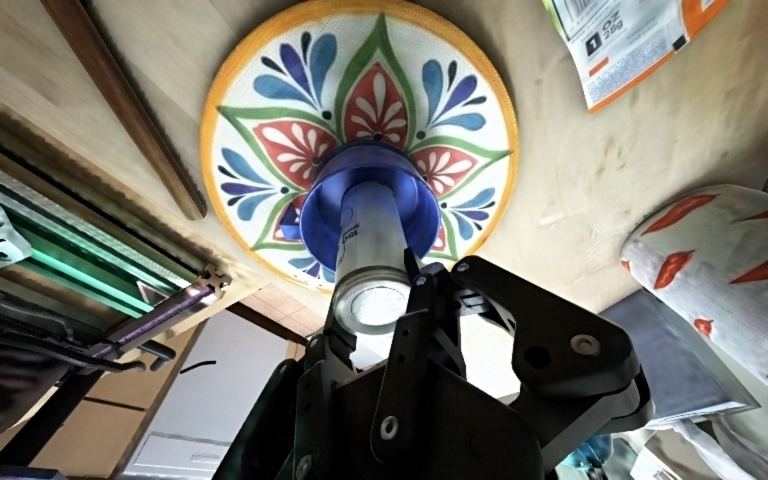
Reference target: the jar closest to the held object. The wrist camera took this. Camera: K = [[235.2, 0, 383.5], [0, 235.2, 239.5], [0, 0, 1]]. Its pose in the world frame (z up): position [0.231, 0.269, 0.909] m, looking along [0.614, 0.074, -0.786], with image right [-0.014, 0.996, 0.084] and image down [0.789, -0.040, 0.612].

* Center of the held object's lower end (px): x=378, y=303
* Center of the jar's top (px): x=376, y=296
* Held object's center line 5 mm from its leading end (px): x=379, y=310
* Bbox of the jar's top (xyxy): [333, 265, 418, 320]
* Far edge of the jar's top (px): x=378, y=320
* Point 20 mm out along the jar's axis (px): x=378, y=327
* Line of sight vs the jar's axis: 51 degrees
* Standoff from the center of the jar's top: 5.6 mm
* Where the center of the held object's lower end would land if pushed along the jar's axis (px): x=377, y=295
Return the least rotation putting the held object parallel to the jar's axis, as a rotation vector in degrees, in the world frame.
[2, 5, 0]
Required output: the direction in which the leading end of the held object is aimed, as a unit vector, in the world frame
[0.08, -0.03, -1.00]
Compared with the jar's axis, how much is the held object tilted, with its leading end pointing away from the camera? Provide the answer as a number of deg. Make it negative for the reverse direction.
5
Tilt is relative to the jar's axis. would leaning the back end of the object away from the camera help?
yes
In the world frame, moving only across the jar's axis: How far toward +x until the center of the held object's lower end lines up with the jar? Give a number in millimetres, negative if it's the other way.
0.4
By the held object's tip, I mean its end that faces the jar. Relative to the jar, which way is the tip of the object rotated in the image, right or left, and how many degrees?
Left, 2 degrees
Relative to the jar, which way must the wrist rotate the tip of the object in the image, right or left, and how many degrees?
Right, 2 degrees
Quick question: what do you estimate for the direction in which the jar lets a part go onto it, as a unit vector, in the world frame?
[0.00, 0.00, -1.00]
